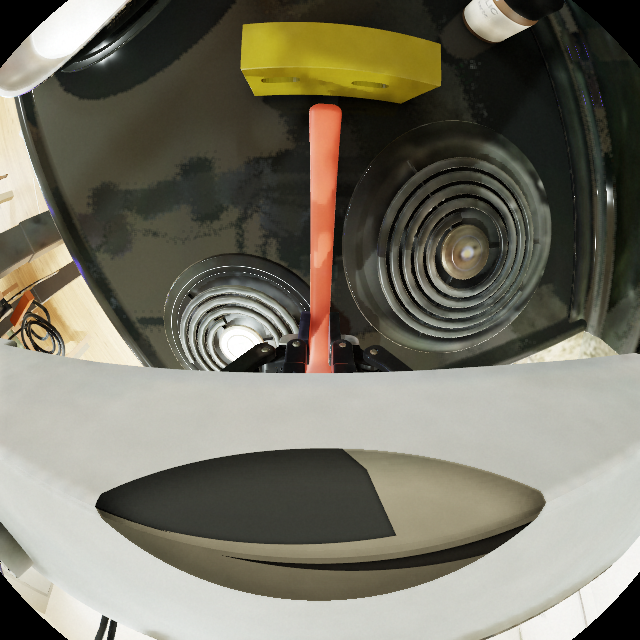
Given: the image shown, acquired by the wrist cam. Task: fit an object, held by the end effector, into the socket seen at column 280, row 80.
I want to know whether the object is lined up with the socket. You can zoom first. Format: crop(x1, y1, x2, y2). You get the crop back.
crop(180, 40, 390, 250)
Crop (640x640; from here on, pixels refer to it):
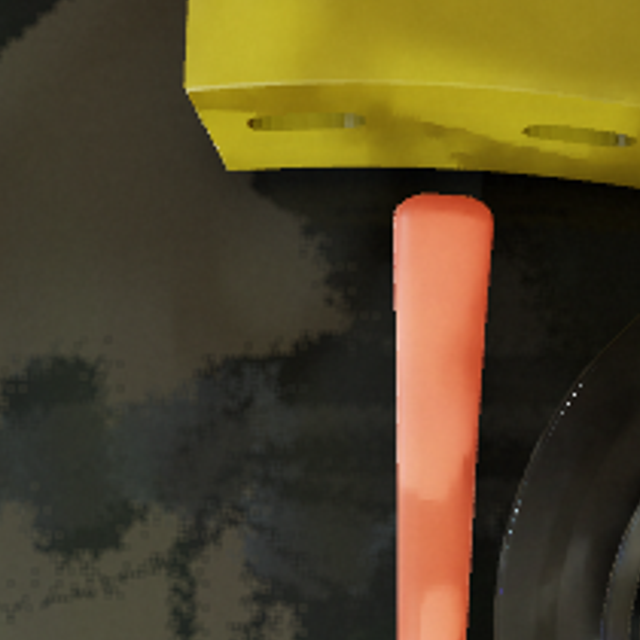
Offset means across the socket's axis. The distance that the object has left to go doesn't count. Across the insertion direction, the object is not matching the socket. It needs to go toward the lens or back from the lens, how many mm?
Toward the lens, 4.7 mm.
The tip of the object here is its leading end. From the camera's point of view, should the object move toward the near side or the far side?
Toward the near side.
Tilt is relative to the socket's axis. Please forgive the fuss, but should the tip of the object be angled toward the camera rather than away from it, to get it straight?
Yes
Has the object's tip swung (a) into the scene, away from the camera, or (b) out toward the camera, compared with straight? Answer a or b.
a
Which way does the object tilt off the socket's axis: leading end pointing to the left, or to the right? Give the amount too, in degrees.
0.7° right
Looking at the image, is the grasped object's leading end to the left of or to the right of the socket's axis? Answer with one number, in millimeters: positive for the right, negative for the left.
27.7
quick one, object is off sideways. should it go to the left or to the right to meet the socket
to the left
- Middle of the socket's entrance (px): (306, 121)
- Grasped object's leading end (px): (444, 197)
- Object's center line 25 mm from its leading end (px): (440, 308)
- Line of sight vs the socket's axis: 72.3°
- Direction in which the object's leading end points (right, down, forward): [0.03, -0.88, -0.47]
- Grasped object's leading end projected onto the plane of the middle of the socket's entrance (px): (445, 128)
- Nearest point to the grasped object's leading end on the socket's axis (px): (304, 192)
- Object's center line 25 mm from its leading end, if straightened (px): (441, 309)
